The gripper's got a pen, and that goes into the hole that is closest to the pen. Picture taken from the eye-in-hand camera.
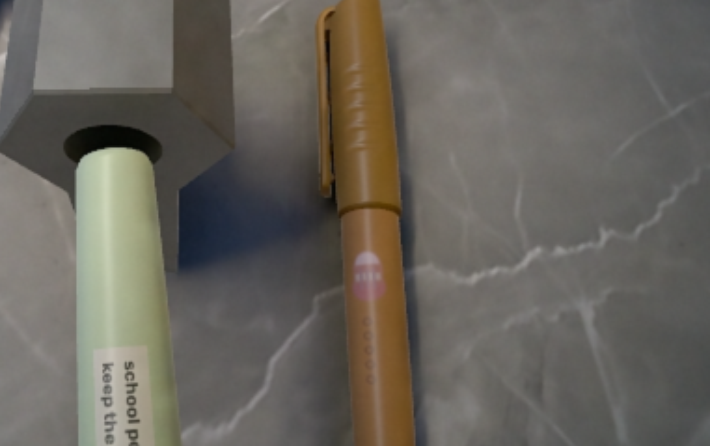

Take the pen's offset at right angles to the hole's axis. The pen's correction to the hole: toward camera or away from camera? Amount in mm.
Away from camera, 10 mm.

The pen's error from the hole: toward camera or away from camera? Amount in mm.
Toward camera, 10 mm.

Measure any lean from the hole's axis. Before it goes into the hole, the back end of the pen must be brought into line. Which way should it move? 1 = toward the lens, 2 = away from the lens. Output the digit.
1

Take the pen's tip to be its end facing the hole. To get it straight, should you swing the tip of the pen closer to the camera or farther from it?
farther

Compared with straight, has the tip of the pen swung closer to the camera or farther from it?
closer

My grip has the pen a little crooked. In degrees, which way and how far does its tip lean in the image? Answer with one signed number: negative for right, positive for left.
6°

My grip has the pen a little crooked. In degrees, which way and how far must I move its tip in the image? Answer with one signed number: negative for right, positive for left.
-6°

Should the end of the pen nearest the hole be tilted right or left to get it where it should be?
right
